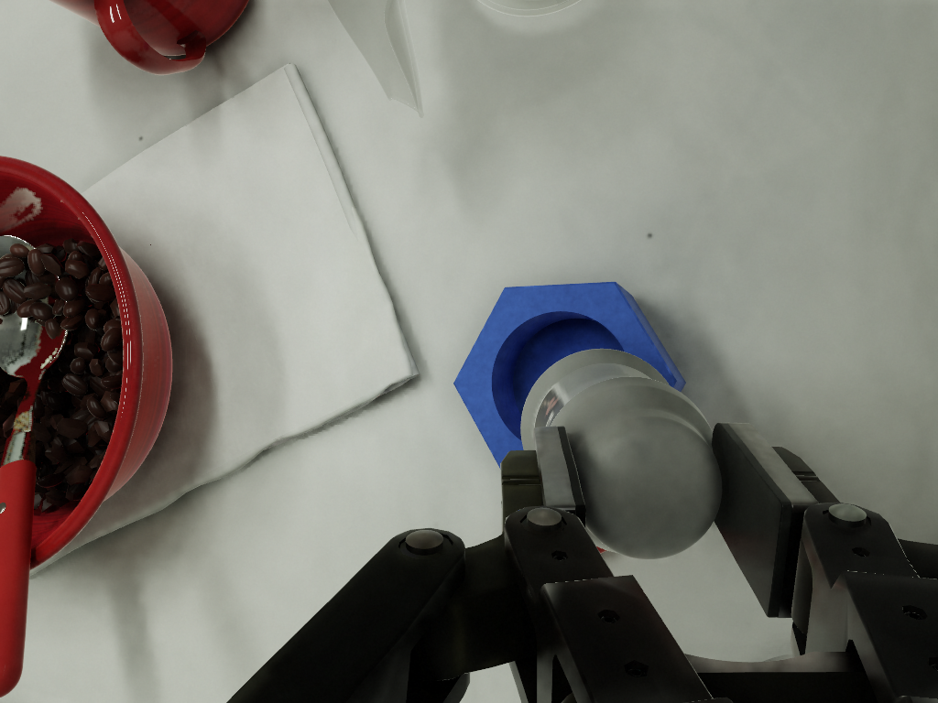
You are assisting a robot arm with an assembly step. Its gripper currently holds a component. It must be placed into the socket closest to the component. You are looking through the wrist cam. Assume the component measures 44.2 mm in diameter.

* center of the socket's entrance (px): [559, 382]
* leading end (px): [600, 427]
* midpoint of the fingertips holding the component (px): [637, 469]
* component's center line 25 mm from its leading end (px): [614, 445]
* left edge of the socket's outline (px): [491, 382]
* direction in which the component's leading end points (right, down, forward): [0.02, -0.08, 1.00]
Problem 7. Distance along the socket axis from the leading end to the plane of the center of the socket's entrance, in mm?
Can't tell exactly when looking along the axis: roughly 22 to 48 mm. A look from the side would settle it.
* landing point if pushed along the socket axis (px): [614, 424]
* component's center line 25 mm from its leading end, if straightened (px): [582, 431]
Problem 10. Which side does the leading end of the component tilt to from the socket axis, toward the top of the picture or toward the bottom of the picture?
up
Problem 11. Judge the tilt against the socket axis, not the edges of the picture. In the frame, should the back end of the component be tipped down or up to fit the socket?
up
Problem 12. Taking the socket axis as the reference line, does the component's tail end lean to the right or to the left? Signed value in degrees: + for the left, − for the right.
-18
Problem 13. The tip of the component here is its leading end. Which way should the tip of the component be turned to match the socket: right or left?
Right
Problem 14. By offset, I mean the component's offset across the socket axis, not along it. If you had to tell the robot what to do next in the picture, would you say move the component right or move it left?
I'd say move it left.
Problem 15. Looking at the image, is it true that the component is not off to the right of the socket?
No
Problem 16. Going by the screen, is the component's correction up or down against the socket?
The correction is up on the screen.
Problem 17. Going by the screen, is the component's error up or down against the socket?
The error is down on the screen.
